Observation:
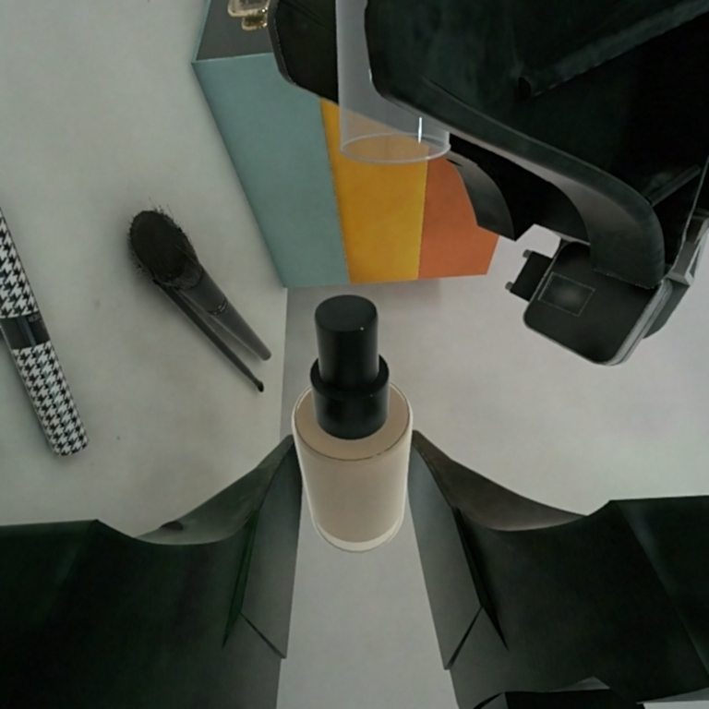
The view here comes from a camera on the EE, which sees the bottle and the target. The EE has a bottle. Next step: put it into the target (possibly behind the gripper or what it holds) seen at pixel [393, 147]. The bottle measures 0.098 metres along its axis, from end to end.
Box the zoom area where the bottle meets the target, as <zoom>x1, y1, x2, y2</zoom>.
<zoom>160, 120, 590, 550</zoom>
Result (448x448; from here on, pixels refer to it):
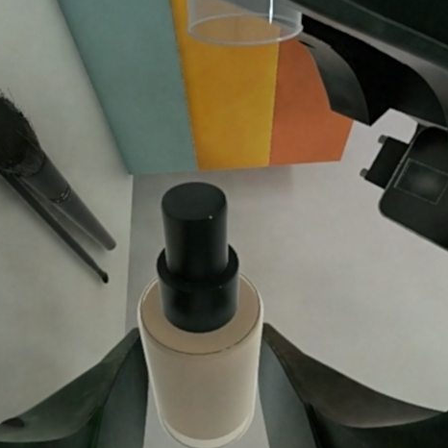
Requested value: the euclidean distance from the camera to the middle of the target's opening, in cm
9.5 cm
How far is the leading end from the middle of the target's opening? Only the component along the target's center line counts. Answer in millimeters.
34 mm
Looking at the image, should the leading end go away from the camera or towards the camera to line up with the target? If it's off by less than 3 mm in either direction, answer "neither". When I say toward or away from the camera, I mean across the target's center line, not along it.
away
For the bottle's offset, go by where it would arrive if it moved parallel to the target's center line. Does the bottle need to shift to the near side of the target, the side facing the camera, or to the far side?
far
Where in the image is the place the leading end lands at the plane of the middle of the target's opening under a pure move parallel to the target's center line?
[184, 43]
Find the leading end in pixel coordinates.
[193, 198]
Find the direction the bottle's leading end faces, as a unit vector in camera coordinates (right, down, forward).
[-0.03, -0.74, -0.67]
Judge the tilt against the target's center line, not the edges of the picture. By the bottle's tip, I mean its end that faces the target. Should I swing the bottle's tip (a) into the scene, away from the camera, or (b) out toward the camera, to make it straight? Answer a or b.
a
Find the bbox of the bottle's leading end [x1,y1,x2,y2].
[159, 179, 228, 219]
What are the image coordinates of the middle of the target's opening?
[243, 28]
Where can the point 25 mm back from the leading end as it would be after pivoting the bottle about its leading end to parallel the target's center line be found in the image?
[198, 274]
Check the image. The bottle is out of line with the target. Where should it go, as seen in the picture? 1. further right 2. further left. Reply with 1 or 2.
1
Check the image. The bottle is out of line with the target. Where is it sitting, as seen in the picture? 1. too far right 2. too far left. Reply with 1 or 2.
2
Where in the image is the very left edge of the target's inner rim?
[189, 30]
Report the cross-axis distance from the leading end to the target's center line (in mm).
14
